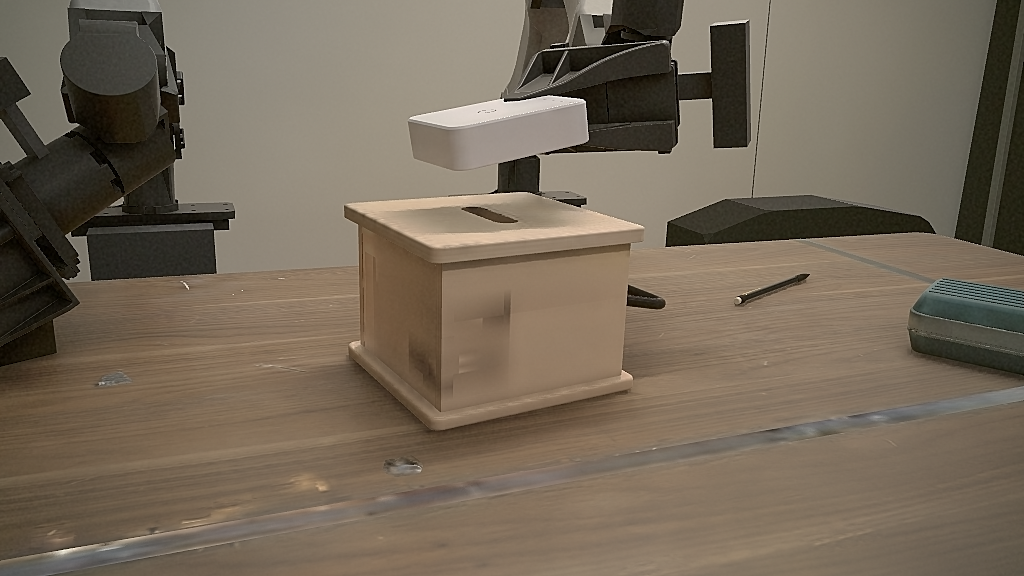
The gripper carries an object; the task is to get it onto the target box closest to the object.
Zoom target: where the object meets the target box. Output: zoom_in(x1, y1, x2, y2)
zoom_in(210, 0, 780, 570)
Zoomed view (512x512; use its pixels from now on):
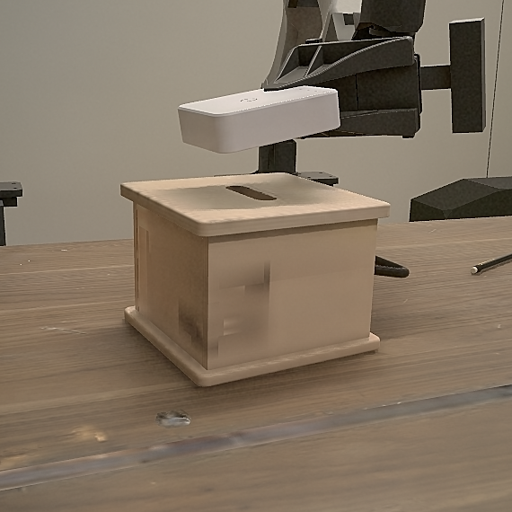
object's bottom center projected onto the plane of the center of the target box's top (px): (259, 190)

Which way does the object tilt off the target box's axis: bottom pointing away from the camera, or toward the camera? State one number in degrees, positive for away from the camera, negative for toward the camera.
5
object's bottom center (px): (260, 135)

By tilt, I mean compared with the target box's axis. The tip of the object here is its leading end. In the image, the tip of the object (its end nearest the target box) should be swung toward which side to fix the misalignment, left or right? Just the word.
left

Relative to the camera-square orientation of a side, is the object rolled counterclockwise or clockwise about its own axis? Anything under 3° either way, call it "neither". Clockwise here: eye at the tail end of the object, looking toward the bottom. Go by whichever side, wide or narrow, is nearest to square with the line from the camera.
counterclockwise

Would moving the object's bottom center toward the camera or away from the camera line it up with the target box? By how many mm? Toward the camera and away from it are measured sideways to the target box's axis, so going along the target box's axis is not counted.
Can't tell exactly from this view: somewhere between 23.0 mm toward and 6.0 mm toward. I'd look again from closer, or from another side.
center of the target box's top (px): (250, 192)
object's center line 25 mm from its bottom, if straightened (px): (261, 100)
